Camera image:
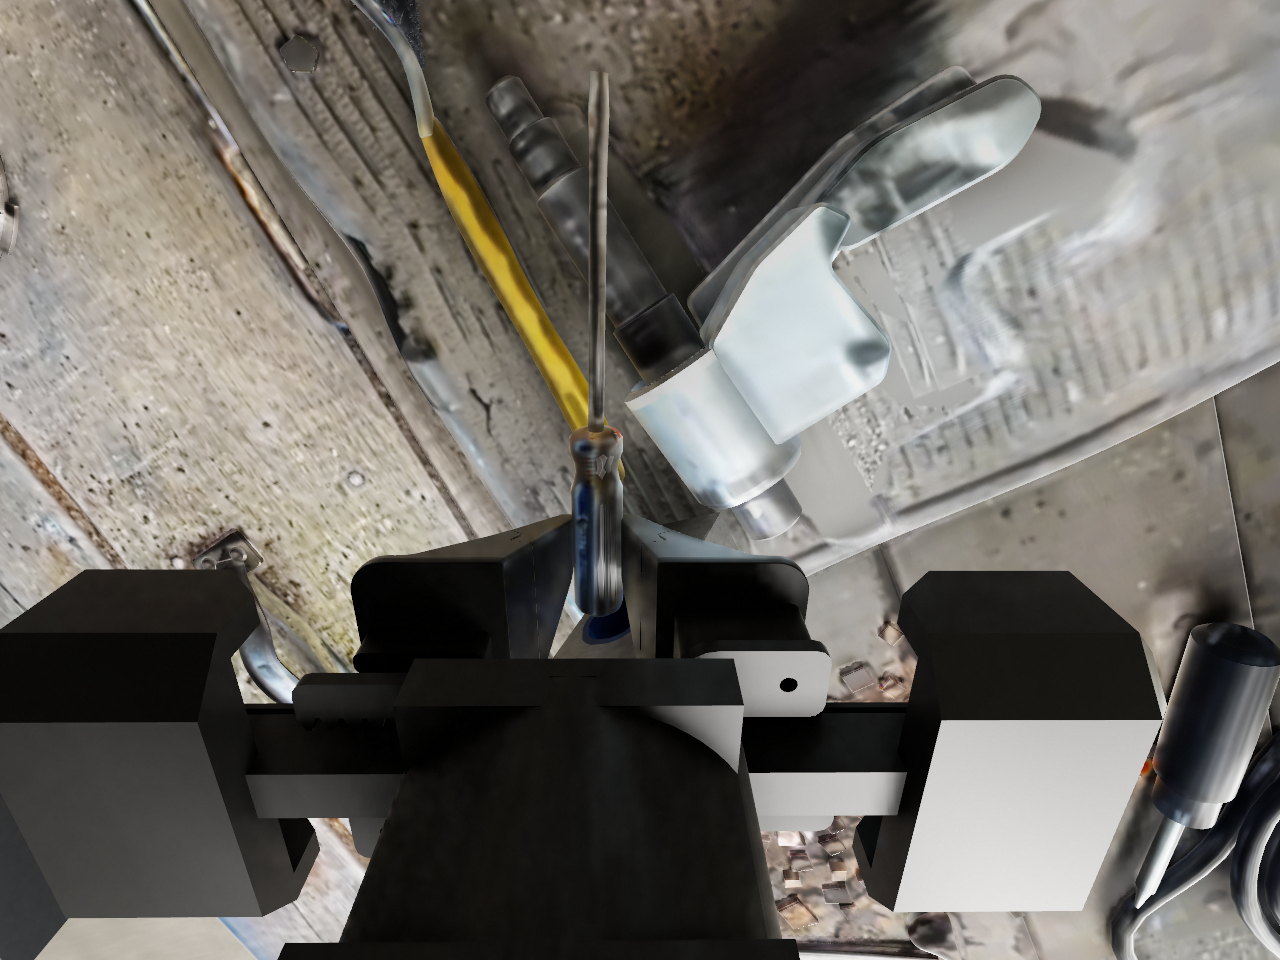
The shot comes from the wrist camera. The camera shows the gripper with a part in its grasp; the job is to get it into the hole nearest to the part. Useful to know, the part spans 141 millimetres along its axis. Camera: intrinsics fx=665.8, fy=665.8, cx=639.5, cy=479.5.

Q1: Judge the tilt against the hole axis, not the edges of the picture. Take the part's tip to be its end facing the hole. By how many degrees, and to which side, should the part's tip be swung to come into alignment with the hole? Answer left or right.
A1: 25.0 degrees, right

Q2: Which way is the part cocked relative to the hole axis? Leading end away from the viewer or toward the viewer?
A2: Away

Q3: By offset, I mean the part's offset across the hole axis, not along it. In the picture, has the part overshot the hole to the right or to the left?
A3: It has overshot to the left.

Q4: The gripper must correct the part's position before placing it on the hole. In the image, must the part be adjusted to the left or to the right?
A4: To the right

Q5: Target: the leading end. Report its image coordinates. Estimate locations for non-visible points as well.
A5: [598, 609]

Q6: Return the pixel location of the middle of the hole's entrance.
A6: [616, 617]

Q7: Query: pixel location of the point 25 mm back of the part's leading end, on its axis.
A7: [598, 535]

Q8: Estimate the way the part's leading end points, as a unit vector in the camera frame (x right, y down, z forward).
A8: [-0.02, 0.93, 0.38]

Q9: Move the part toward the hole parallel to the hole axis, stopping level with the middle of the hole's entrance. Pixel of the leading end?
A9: [606, 622]

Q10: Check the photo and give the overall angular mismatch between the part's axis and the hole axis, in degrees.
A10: 27.1
